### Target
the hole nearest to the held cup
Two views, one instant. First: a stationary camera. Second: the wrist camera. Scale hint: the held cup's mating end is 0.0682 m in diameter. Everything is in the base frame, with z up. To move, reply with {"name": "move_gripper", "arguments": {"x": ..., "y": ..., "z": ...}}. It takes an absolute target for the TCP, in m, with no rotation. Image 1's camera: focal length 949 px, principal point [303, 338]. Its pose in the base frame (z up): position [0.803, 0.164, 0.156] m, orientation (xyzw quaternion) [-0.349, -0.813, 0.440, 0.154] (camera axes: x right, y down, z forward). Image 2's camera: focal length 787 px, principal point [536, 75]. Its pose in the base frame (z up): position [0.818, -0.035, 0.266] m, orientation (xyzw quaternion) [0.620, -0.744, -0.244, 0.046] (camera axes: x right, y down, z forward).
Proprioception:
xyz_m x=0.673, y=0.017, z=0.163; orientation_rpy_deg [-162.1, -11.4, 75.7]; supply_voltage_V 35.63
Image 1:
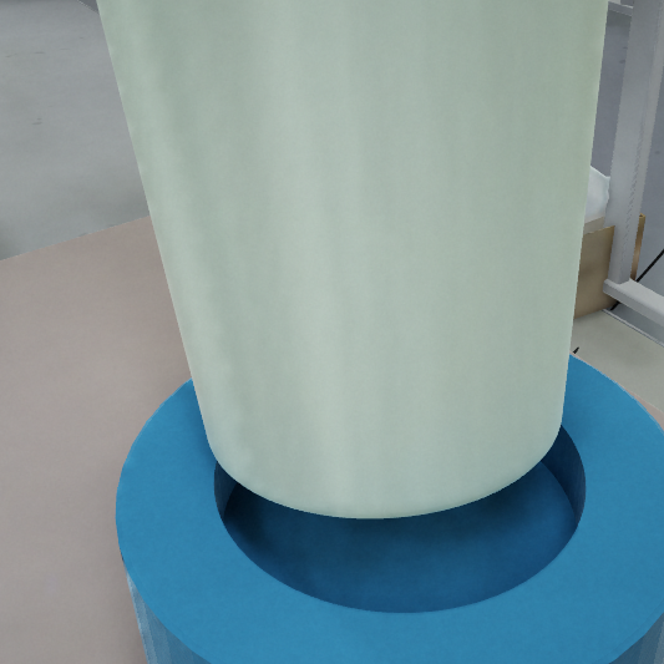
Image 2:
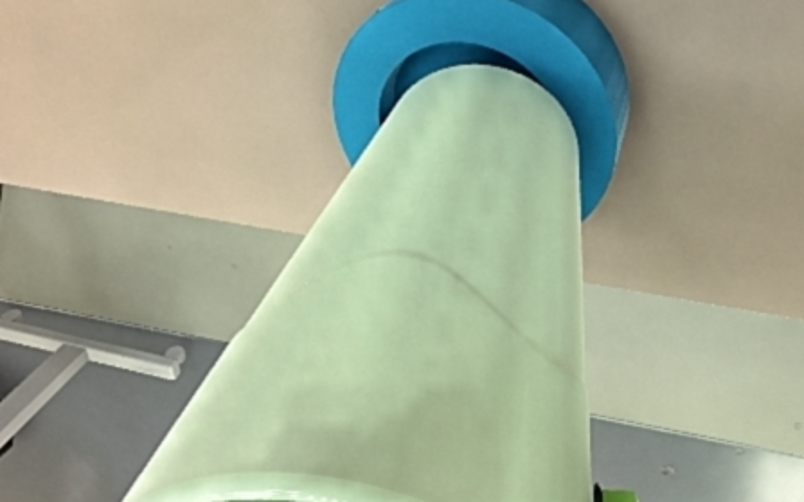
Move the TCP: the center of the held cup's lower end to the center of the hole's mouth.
{"name": "move_gripper", "arguments": {"x": 0.676, "y": 0.023, "z": 0.157}}
